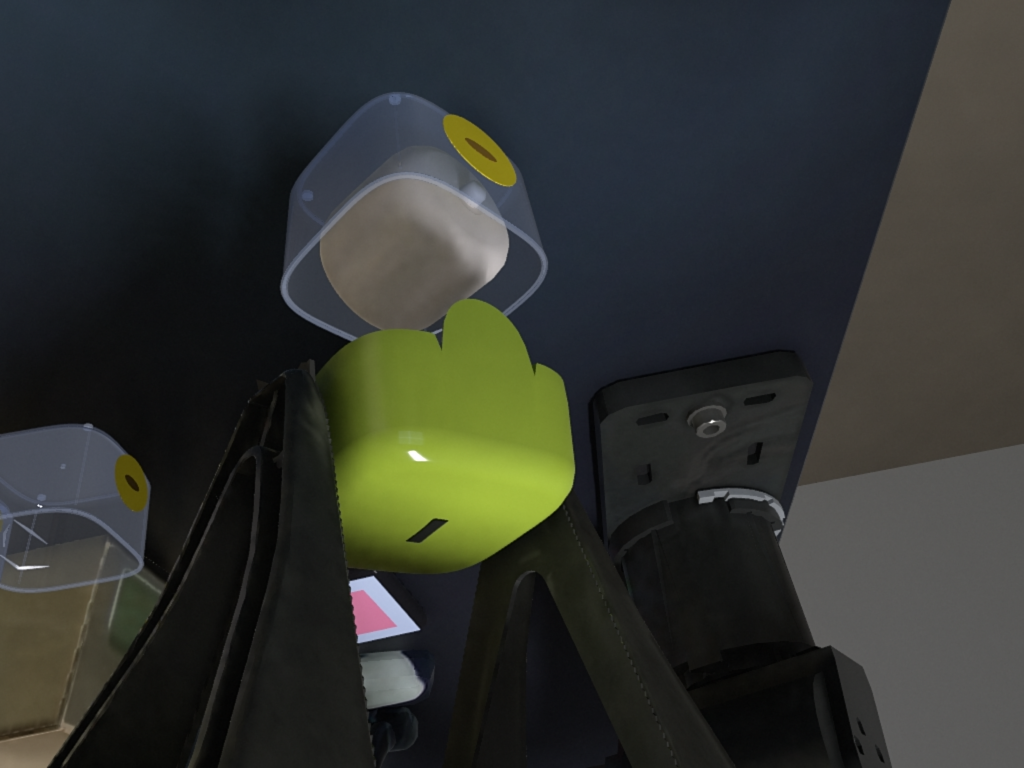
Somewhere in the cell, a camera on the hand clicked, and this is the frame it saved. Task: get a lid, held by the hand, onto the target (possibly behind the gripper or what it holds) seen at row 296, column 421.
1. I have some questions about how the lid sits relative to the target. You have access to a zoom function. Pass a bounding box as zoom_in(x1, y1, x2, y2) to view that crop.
zoom_in(90, 80, 620, 610)
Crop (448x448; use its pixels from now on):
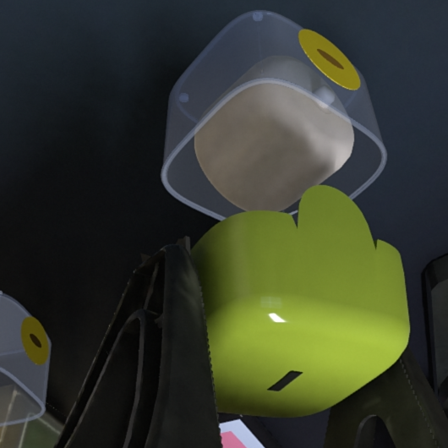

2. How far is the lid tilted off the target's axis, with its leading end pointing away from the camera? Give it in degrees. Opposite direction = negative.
-4

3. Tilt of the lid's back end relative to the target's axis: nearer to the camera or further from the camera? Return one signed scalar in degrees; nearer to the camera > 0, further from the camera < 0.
-4

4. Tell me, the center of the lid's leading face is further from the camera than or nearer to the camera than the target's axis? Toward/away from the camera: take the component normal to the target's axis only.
nearer

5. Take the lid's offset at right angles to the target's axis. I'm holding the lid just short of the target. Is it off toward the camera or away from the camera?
It's off toward the camera.

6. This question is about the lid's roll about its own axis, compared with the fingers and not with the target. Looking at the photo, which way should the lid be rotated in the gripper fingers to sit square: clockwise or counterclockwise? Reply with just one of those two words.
clockwise

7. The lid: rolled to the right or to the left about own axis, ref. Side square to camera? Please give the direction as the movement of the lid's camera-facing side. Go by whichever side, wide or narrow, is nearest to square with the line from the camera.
right

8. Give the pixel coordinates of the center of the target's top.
(279, 182)

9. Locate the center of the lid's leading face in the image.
(273, 247)

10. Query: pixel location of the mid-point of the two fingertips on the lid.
(278, 300)

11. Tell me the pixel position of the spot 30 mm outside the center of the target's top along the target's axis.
(289, 282)

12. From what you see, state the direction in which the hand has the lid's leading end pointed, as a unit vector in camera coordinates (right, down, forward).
[-0.14, -0.83, 0.54]

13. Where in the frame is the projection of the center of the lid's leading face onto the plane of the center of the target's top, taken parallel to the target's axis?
(265, 164)
